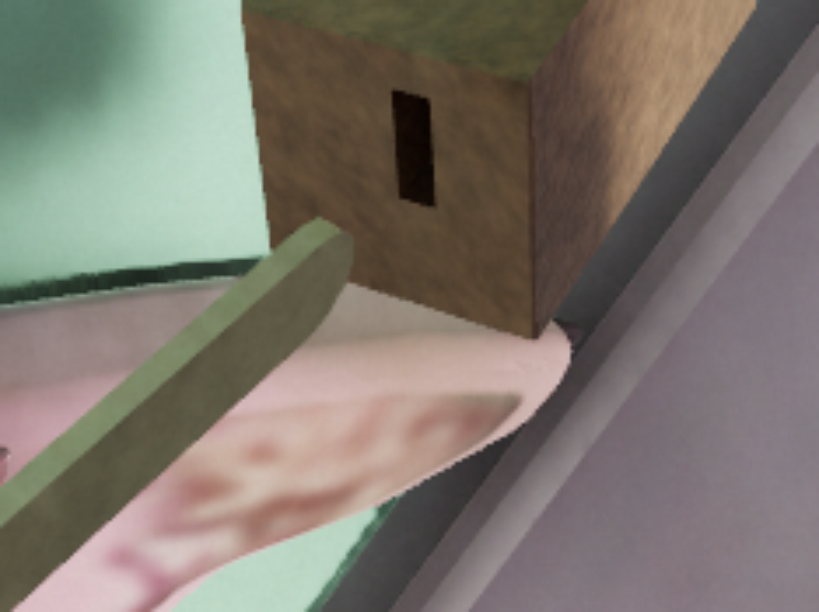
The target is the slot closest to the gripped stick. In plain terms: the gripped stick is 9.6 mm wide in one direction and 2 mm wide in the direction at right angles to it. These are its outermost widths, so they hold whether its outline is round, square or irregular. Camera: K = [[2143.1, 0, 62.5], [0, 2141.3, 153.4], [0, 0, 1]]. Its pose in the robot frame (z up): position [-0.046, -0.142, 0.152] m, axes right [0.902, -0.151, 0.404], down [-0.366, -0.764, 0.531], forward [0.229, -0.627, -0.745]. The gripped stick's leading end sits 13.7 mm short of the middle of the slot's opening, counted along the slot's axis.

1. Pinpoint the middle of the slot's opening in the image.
[413, 149]

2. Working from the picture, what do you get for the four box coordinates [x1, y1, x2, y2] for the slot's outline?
[391, 88, 436, 208]

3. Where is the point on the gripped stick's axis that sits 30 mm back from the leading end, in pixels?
[64, 498]

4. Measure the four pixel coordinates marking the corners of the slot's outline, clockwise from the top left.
[391, 88], [429, 98], [436, 208], [398, 197]

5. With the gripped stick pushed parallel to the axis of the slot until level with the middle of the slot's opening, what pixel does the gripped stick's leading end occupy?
[430, 135]

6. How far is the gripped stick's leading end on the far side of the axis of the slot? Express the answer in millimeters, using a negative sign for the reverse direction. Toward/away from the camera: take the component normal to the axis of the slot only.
-2

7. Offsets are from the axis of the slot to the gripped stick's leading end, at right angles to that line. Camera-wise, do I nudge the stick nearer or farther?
farther

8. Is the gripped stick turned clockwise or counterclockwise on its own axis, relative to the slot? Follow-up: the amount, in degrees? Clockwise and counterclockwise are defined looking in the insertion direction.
Clockwise, 10 degrees

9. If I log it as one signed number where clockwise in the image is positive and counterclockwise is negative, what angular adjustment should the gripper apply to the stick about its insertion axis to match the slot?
-10°

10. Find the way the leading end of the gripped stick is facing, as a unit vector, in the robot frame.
[0.90, -0.09, -0.43]

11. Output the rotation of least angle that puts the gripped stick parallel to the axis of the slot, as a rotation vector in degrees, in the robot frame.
[3, 7, 4]

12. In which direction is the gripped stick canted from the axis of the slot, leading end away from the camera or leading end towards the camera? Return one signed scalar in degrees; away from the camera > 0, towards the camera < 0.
1
